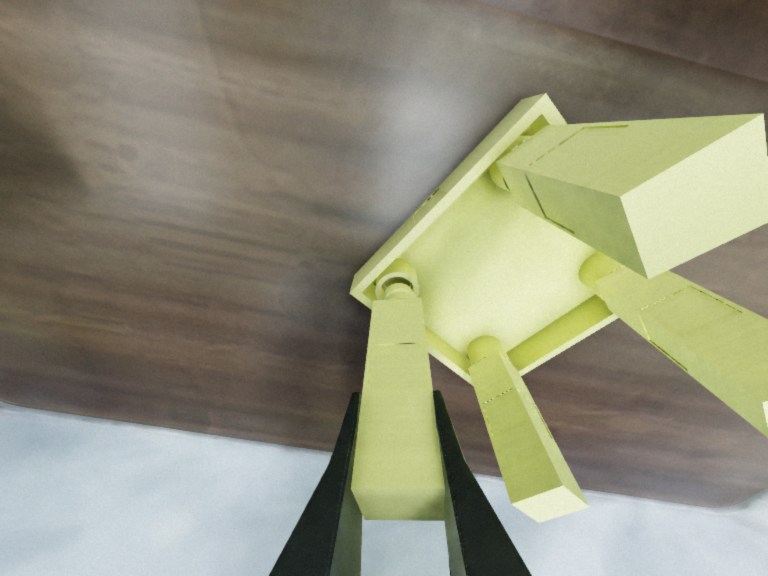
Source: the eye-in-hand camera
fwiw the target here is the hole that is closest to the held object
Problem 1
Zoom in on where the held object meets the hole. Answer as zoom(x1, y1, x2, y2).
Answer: zoom(310, 230, 480, 400)
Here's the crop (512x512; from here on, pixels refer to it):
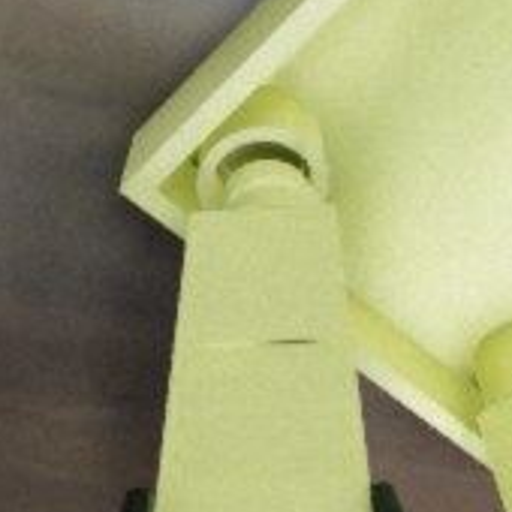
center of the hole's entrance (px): (262, 186)
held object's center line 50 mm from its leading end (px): (267, 350)
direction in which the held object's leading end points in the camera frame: [0.04, -0.57, 0.82]
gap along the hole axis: 0.40 cm
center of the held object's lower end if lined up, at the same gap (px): (262, 194)
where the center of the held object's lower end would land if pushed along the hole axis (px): (266, 185)
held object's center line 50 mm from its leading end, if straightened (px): (271, 331)
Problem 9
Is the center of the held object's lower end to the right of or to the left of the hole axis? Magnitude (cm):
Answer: right, 0.09 cm
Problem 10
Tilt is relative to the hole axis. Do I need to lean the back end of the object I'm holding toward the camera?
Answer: Yes.
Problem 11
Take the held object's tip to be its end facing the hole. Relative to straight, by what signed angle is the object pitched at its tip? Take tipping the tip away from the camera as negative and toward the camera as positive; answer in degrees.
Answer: +5°
